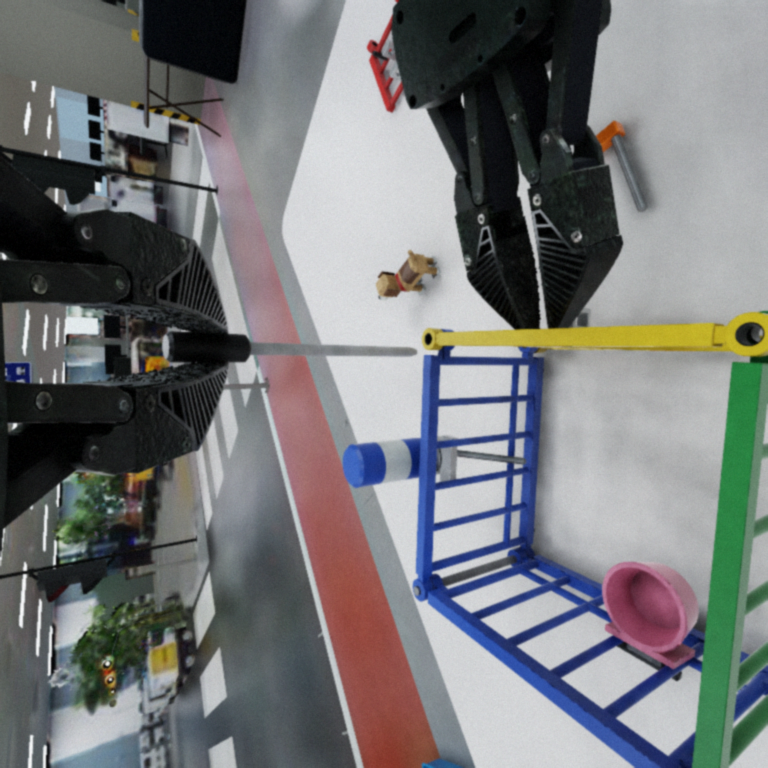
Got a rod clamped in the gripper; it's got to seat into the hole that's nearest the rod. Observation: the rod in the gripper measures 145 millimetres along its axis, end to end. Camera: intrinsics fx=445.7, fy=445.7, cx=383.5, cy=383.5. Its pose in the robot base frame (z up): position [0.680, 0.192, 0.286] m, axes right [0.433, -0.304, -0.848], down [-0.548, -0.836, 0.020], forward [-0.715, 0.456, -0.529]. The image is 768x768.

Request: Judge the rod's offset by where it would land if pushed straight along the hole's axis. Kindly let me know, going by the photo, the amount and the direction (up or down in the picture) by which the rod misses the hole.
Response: Down, 8 mm
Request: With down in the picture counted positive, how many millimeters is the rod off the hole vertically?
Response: 8 mm
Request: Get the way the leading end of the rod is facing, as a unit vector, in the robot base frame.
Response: [-0.12, 0.09, -0.99]
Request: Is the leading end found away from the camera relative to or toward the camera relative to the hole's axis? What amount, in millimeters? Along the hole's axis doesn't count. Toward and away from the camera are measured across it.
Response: 1 mm away
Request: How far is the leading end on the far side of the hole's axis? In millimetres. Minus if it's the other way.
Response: 1
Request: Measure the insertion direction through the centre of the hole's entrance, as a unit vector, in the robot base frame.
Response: [0.00, 0.00, -1.00]
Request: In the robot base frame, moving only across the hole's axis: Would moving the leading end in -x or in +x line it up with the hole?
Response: +x
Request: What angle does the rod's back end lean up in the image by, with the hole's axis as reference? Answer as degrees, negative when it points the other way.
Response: 0
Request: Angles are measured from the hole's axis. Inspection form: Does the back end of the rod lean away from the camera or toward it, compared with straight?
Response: The back end leans 9° toward the camera.
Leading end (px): (415,352)
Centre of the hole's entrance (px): (428,339)
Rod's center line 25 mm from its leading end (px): (385,351)
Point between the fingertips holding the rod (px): (213,347)
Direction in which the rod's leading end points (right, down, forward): [0.76, -0.03, 0.65]
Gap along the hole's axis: 8 mm
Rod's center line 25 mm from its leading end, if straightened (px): (381,351)
